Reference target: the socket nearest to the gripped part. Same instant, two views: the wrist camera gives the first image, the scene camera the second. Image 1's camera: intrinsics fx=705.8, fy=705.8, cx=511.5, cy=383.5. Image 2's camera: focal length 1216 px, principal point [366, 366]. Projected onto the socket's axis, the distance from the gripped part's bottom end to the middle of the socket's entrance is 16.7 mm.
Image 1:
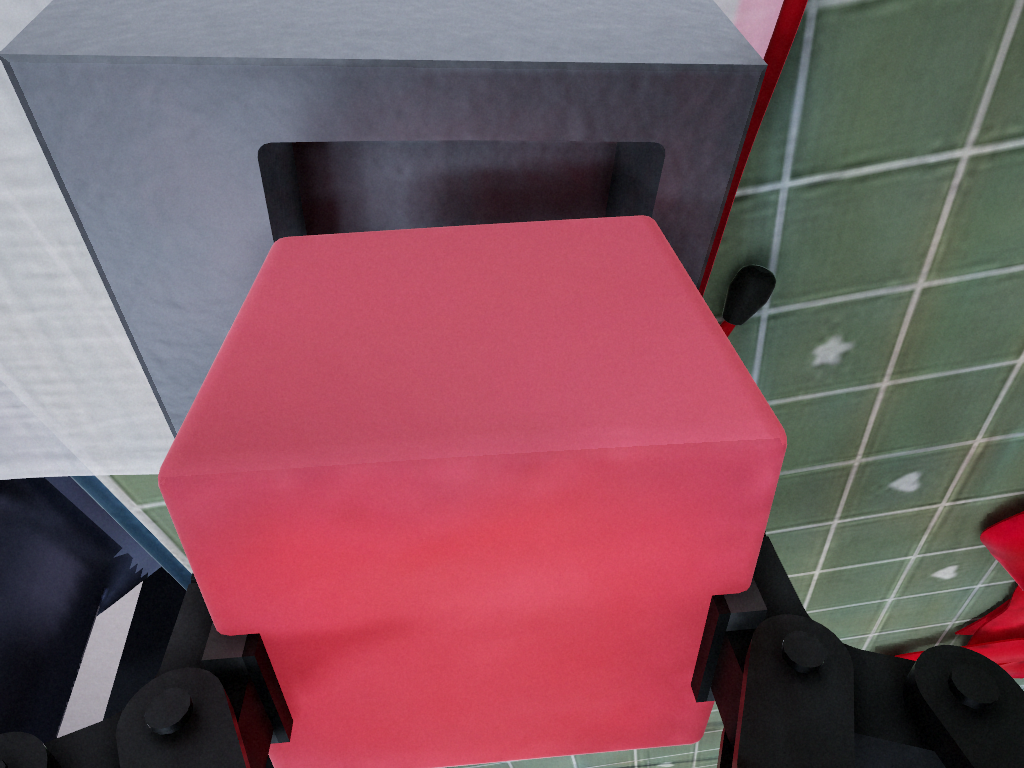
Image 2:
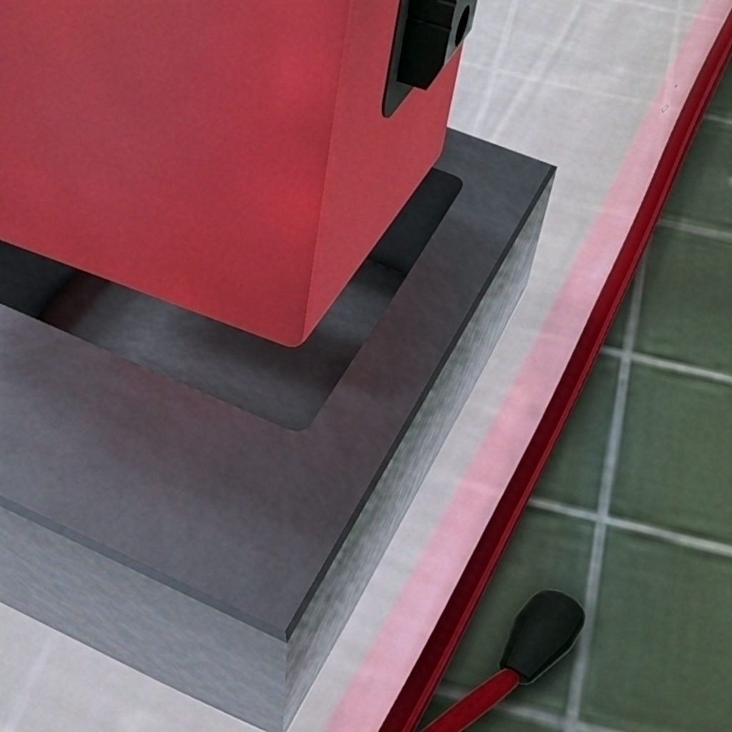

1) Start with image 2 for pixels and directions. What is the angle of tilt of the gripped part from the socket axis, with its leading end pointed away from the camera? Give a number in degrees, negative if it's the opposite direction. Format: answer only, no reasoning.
-9
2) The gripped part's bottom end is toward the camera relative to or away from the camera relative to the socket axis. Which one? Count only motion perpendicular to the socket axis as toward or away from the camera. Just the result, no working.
Toward
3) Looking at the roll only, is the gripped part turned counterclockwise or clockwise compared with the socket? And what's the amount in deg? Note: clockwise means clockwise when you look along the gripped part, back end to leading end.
3° counterclockwise
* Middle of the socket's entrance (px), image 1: [464, 299]
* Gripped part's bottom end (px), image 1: [471, 373]
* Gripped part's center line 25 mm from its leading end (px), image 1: [476, 450]
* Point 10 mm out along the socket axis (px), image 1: [466, 329]
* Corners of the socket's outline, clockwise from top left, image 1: [247, 139], [669, 140], [609, 406], [312, 417]
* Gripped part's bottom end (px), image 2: [201, 185]
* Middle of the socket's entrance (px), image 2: [218, 225]
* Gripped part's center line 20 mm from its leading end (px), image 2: [206, 90]
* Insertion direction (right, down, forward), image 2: [-0.07, 0.62, 0.78]
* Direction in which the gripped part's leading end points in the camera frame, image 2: [-0.13, 0.74, 0.66]
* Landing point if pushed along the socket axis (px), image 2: [204, 247]
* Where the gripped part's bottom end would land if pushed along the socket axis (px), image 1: [467, 321]
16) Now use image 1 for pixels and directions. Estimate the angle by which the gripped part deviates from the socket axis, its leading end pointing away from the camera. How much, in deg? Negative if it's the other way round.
+10
